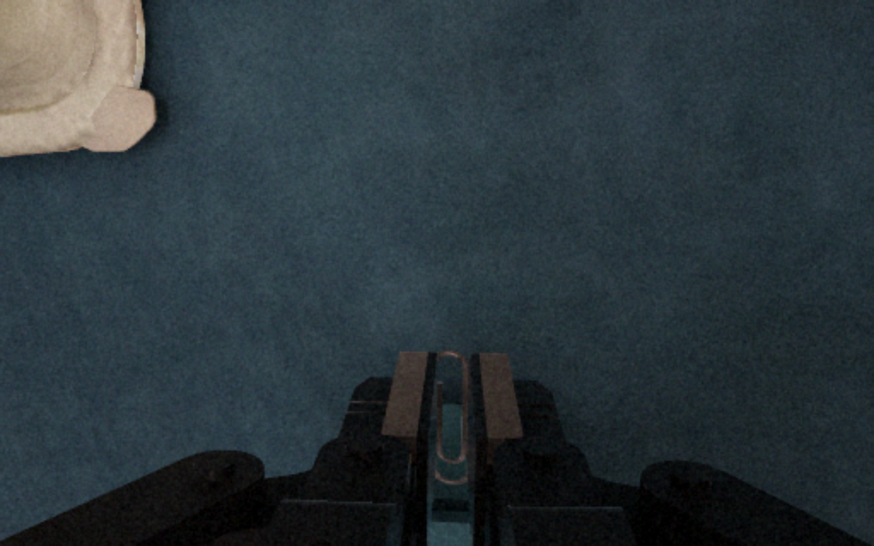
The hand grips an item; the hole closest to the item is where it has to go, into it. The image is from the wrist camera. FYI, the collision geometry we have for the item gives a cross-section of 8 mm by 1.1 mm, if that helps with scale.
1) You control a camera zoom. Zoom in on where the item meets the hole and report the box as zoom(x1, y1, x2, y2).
zoom(360, 336, 570, 546)
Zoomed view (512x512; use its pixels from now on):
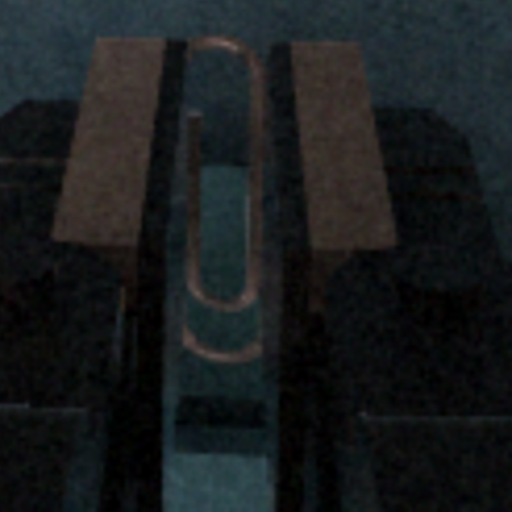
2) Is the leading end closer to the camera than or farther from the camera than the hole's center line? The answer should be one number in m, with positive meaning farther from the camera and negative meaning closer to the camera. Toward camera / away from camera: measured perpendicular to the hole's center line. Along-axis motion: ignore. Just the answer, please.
0.0000
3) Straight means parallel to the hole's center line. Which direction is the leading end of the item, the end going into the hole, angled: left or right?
left
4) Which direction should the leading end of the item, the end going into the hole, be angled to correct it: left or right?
right
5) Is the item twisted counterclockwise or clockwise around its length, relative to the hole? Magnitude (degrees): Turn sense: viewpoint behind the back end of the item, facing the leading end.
clockwise, 2°
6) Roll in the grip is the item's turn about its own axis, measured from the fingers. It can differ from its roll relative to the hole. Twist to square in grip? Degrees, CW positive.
-12°
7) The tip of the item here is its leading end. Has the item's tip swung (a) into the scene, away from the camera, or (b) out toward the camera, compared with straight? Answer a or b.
a
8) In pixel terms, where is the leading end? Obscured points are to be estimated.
[221, 362]
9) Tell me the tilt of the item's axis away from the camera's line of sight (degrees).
55°
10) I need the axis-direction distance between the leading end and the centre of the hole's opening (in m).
0.0045 m
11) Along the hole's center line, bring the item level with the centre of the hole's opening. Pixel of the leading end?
[226, 412]
